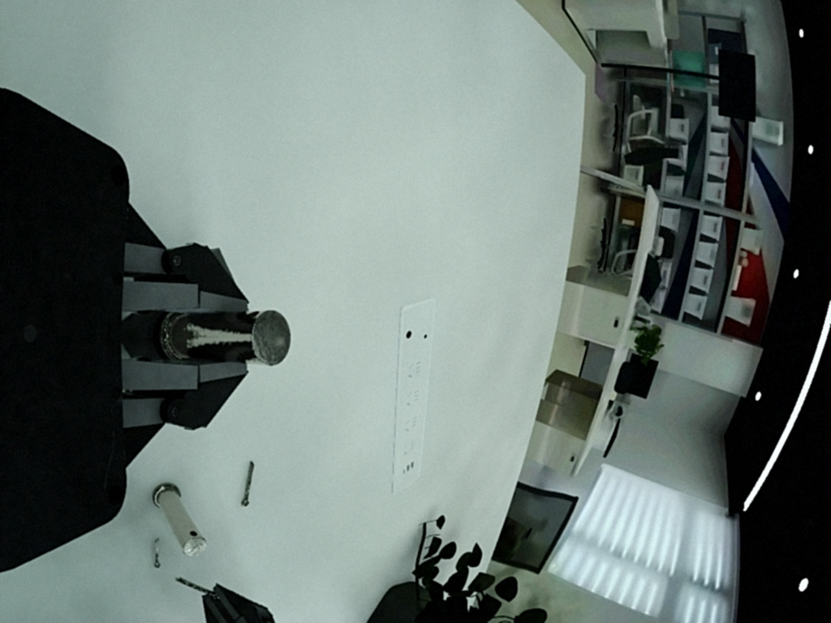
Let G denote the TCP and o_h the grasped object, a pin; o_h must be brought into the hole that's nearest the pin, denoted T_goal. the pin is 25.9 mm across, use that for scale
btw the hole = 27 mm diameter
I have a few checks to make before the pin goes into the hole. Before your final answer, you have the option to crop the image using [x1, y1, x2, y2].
[100, 240, 280, 420]
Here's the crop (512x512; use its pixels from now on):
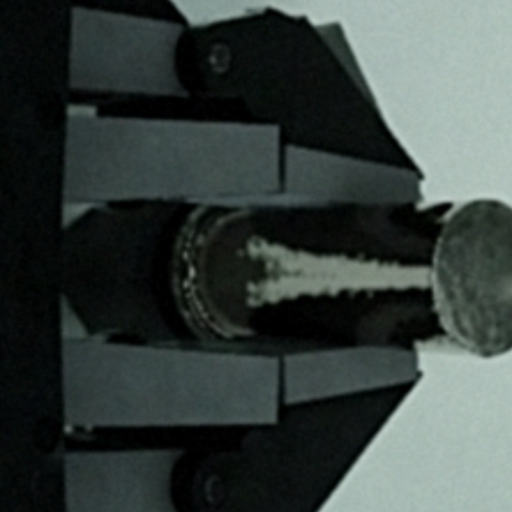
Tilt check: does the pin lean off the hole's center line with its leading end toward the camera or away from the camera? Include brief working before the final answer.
If it were straight, the pin would be seen about 28° from end-on
It's seen about 30° from end-on
Its rear end leans 30 - 28 = 2° away from the camera, so its leading end points toward the camera
Answer: toward
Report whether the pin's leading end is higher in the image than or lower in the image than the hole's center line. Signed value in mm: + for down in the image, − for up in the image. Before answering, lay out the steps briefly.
Leading end at (231, 271), hole at (221, 272)
Gap along the axis ≈ 1.6 mm
Pushed straight in, it lands at (227, 270)
Its miss has a component of 2.6 px up in the image
Scale that way ≈ 6.05 px/mm
Offset = 2.6 / 6.05 = 0.4 mm
Answer: -0.4
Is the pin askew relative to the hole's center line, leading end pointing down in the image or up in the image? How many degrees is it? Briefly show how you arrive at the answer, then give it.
Leading end at (231, 271)
50 mm back along its center line: (416, 276)
If it were straight, that would be at (402, 298)
The difference has a component of 24.2 px up in the image
At about 7.59 px/mm, that's 24.2 / 7.59 = 3.2 mm
Its rear end leans asin(3.2 / 50) = 4° that way, so its leading end points down in the image
Answer: down, 4°
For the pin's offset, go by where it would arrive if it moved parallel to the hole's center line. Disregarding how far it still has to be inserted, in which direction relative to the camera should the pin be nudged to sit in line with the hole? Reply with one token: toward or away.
toward
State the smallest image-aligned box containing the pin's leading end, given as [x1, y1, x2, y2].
[165, 193, 292, 349]
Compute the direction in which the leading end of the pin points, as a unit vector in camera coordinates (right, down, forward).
[-0.91, 0.03, 0.41]
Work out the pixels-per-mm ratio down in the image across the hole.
6.1
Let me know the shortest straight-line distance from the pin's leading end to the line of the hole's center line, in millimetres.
1.1 mm
